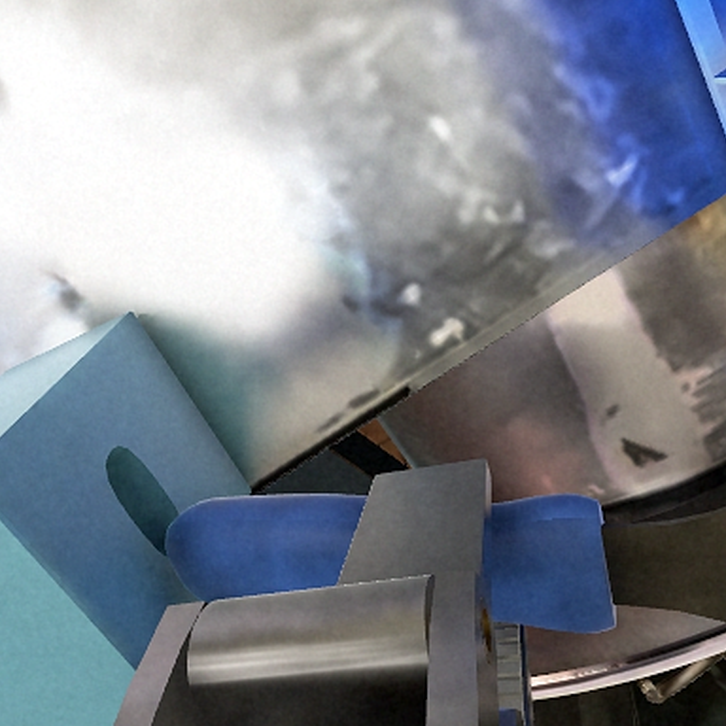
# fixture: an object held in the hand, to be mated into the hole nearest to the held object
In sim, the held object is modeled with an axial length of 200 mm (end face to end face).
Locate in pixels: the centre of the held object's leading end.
(181,555)
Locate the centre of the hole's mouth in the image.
(148,503)
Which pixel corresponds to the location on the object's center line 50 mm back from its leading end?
(353,559)
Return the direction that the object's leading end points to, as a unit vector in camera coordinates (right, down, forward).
[-0.92, 0.09, 0.38]
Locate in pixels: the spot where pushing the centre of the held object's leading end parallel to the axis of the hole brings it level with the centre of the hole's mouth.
(166,561)
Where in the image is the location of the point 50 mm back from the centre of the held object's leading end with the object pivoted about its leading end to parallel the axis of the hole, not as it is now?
(357,474)
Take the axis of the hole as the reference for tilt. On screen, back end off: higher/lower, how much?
Lower, 19°
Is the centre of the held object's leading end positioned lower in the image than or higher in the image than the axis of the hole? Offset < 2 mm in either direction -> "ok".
lower
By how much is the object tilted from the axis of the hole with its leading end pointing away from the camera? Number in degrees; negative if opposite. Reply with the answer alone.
20
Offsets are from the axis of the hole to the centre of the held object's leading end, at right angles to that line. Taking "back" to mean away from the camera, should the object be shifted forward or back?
back
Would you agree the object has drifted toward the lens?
Yes
